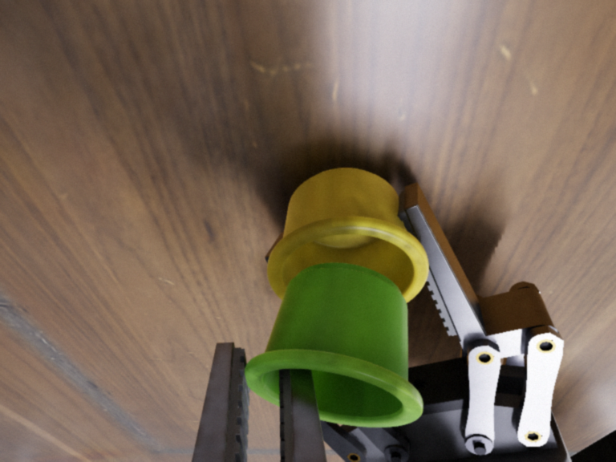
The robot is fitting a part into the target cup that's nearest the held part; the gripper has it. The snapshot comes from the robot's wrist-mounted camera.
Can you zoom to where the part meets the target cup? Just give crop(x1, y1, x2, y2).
crop(200, 120, 490, 410)
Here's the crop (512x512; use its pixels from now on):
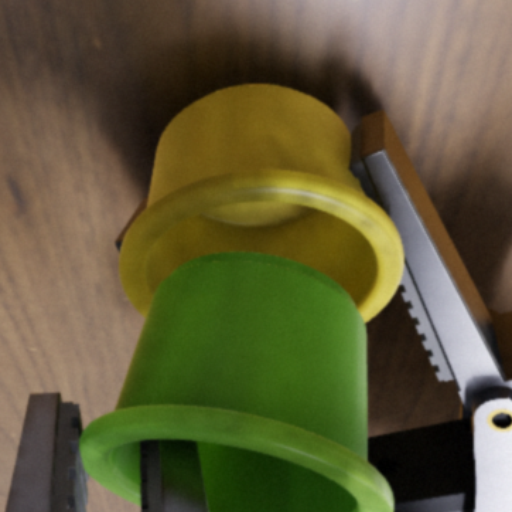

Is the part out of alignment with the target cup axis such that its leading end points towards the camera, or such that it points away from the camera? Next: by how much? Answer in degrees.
Towards, 3°

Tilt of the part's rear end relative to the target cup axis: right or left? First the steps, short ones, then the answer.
Leading end at [259, 307]
30 mm back along its center line: [233, 466]
If it were straight, that would be at [269, 465]
The difference has a component of 36.3 px left
At about 6.21 px/mm, that's 36.3 / 6.21 = 5.8 mm
Its rear end leans asin(5.8 / 30) = 11° that way, so its leading end points right
So: Left
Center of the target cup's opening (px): [259, 281]
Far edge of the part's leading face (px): [263, 352]
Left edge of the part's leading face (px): [165, 295]
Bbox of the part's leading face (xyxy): [165, 250, 357, 353]
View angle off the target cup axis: 54°
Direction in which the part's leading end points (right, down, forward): [0.20, -0.77, 0.61]
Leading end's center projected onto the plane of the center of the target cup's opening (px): [257, 280]
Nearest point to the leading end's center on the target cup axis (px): [261, 307]
